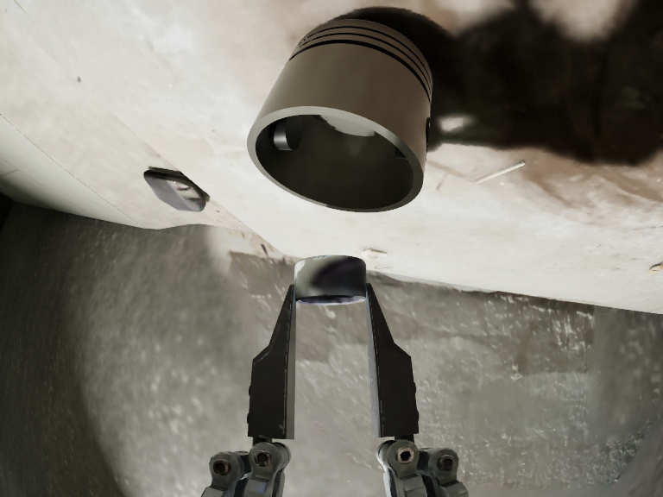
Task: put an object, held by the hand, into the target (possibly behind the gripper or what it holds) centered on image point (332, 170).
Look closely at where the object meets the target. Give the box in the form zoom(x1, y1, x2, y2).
zoom(150, 50, 500, 400)
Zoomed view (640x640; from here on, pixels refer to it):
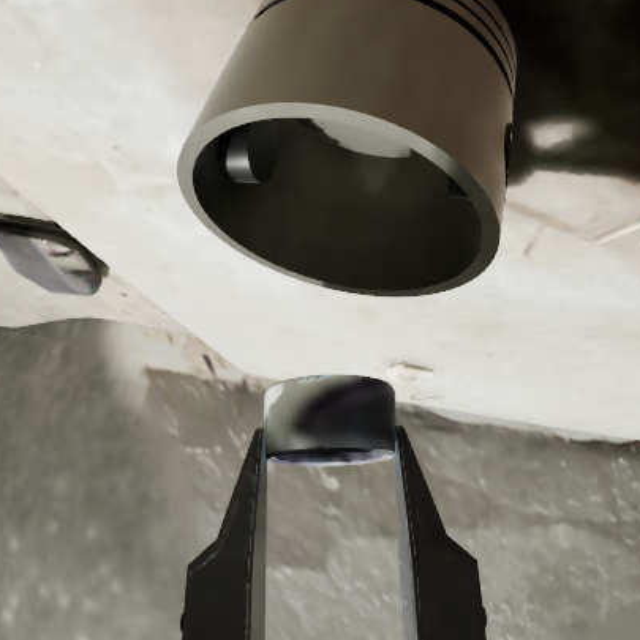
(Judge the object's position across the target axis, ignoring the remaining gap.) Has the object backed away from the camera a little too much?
Yes
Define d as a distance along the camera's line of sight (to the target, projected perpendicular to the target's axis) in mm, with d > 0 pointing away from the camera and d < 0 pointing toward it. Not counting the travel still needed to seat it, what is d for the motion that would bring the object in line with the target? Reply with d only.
-33.7
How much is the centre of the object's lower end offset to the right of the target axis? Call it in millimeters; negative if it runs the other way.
8.5
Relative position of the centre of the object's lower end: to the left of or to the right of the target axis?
Right
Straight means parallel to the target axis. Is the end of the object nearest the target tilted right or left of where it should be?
left
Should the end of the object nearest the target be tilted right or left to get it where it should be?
right
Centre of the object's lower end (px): (330, 390)
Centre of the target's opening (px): (333, 220)
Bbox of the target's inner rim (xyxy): [191, 117, 482, 290]
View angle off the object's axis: 76 deg
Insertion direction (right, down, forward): [0.24, -0.93, 0.29]
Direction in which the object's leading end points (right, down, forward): [-0.02, -0.96, 0.29]
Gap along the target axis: 23.1 mm
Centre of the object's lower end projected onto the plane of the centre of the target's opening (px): (353, 300)
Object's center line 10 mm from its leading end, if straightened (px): (319, 432)
